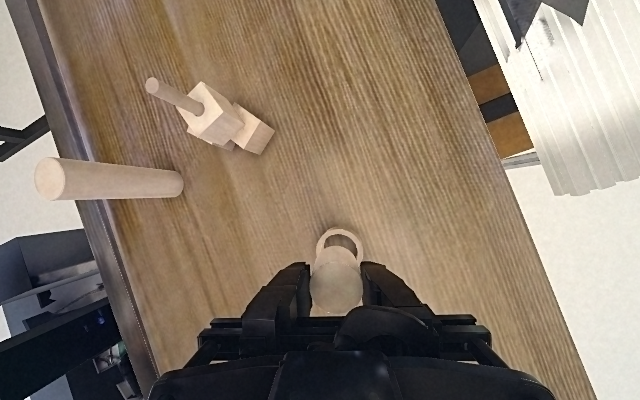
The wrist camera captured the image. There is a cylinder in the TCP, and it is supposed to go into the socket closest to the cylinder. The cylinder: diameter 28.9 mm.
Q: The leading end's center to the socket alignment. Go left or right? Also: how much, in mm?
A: left, 1.4 mm
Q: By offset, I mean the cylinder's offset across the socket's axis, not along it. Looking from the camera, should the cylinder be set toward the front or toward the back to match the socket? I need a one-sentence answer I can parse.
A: It should be set toward the back.
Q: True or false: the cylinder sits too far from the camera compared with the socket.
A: False
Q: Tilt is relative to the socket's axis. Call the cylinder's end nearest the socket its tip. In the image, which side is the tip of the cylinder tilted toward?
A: Left
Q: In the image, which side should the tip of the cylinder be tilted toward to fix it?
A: Right
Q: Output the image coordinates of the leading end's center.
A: (335, 266)
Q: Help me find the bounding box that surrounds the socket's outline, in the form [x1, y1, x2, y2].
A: [320, 234, 357, 270]
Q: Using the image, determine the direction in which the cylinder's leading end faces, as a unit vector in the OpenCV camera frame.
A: [0.08, -0.05, 1.00]
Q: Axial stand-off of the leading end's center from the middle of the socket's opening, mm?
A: Hard to tell from this far: about 25 to 44 mm. A closer look would help.
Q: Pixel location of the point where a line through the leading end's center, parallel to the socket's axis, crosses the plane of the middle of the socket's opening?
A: (341, 250)
